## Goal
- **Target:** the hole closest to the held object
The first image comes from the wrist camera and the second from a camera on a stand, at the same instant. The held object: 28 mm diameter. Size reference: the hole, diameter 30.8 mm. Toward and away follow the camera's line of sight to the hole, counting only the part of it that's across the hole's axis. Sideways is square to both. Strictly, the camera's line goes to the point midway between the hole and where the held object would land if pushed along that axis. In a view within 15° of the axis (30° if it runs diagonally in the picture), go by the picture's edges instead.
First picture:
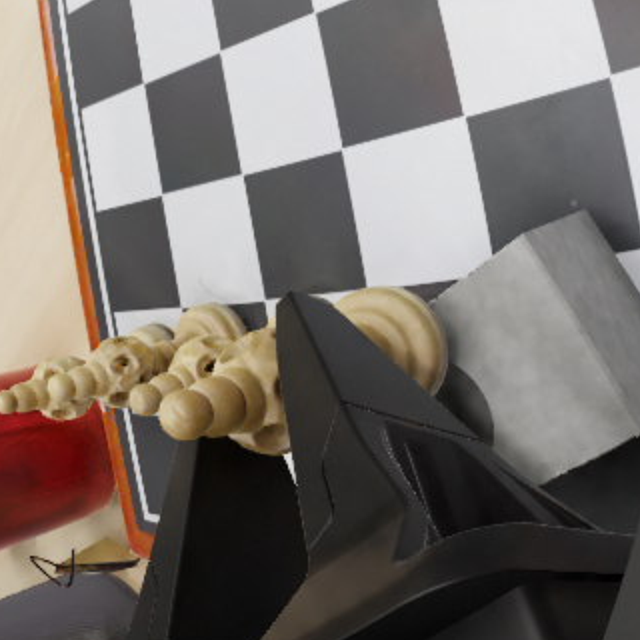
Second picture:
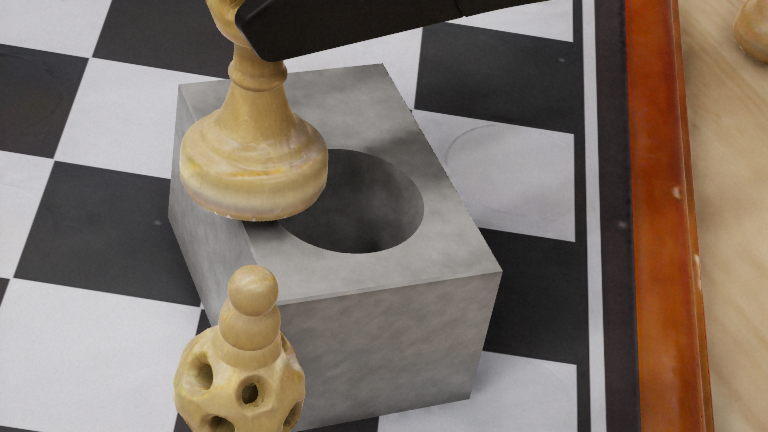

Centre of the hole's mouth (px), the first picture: (430, 423)
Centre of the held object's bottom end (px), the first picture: (391, 349)
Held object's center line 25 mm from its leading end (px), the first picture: (328, 373)
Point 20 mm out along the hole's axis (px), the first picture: (376, 456)
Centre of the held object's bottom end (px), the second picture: (253, 183)
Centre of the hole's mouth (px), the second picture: (345, 199)
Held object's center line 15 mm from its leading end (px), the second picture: (256, 115)
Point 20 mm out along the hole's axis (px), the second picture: (359, 118)
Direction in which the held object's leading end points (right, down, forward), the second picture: [-0.08, 0.83, 0.56]
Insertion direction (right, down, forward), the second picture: [-0.14, 0.75, 0.65]
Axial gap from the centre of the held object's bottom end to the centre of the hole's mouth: 4 mm
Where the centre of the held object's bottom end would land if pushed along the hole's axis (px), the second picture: (251, 198)
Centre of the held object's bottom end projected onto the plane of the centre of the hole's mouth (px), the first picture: (401, 344)
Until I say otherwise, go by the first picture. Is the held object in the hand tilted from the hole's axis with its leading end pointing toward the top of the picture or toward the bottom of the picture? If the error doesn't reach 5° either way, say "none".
none
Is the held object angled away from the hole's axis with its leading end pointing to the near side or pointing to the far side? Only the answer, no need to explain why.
Far side
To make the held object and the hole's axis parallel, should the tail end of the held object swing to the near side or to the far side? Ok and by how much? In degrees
Far side, 7.9°
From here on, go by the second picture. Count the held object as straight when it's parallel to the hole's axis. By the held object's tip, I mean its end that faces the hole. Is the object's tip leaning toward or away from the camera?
It's leaning toward the camera.
